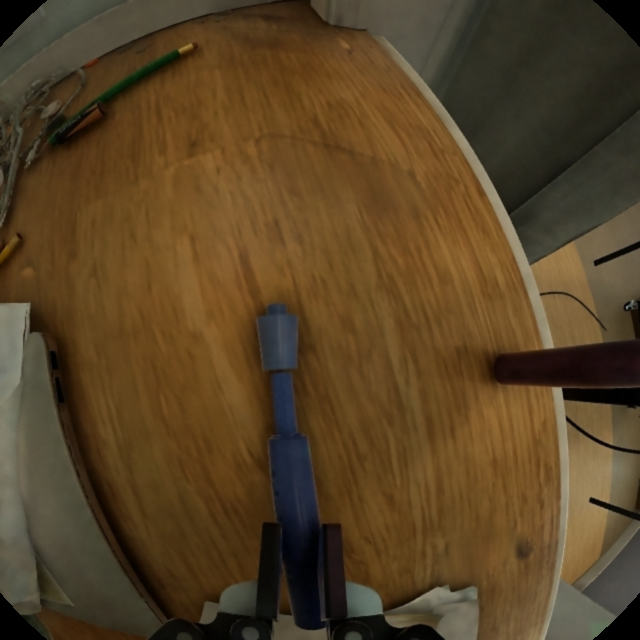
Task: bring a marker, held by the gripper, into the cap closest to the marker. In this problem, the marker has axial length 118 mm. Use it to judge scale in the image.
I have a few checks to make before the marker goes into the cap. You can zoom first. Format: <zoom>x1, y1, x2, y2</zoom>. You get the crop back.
<zoom>230, 330, 340, 440</zoom>
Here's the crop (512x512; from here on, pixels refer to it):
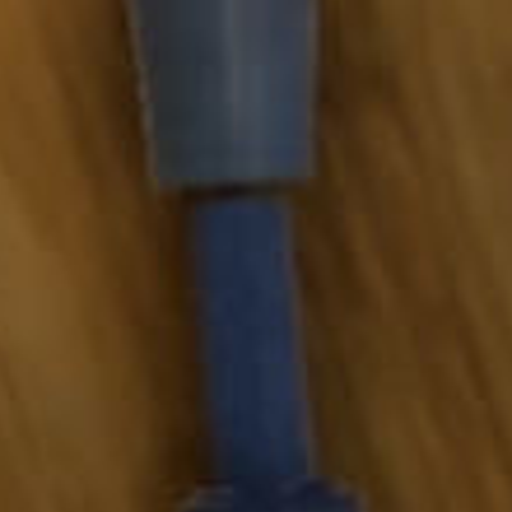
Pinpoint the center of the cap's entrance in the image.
(233, 182)
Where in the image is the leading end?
(239, 206)
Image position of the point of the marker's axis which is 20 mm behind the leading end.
(260, 427)
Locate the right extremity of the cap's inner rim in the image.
(305, 178)
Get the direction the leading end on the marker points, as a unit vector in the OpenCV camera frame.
[-0.11, -0.94, 0.34]
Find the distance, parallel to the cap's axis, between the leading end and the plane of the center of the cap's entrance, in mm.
2 mm
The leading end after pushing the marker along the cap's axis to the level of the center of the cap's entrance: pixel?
(237, 183)
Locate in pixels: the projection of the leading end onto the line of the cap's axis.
(235, 205)
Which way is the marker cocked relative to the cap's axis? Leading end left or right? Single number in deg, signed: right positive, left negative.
-1
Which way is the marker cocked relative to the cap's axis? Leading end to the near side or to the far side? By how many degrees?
far side, 12 deg
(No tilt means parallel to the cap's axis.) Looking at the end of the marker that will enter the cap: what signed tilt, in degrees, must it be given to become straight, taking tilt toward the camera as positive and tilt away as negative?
12°
